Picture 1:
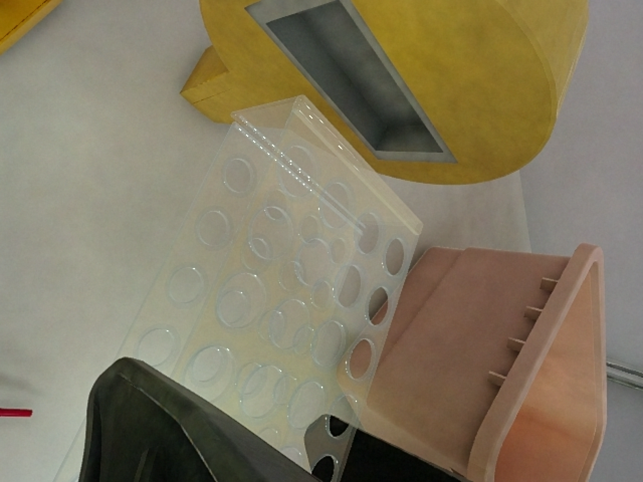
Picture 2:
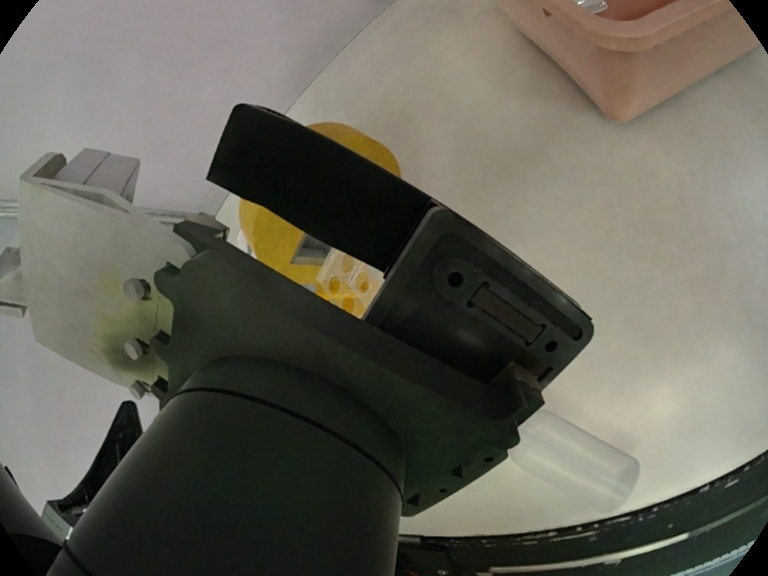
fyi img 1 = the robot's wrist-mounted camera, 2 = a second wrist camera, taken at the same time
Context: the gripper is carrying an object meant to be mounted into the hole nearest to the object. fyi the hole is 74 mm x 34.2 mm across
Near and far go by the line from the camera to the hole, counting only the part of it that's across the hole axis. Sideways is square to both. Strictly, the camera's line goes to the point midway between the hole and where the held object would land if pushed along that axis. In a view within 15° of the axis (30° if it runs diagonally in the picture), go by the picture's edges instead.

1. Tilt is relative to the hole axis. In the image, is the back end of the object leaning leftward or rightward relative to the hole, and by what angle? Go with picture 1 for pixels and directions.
Rightward, 3°
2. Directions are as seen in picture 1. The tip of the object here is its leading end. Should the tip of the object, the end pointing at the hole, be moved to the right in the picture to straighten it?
Yes
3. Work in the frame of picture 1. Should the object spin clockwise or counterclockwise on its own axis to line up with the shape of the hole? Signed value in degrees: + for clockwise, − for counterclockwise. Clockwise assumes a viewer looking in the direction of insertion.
+1
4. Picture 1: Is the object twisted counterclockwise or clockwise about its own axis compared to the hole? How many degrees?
Counterclockwise, 1°
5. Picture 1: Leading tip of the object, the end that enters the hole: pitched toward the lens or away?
Away
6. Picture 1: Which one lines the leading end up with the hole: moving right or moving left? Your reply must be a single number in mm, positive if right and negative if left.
-3.9
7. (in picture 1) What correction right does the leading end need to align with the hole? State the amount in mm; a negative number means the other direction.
-3.9
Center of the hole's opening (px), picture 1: (361, 93)
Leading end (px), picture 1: (336, 172)
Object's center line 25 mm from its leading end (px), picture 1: (310, 236)
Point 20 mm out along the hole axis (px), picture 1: (339, 139)
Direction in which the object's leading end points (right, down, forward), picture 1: [0.35, -0.89, 0.28]
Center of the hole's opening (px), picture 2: (335, 218)
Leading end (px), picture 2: (357, 238)
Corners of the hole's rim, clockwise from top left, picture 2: (342, 168), (374, 180), (329, 259), (296, 256)
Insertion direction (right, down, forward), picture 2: [-0.61, -0.65, 0.46]
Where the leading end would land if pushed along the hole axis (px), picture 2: (334, 214)
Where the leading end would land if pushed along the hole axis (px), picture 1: (371, 97)
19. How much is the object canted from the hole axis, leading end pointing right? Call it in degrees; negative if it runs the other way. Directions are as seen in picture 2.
+3
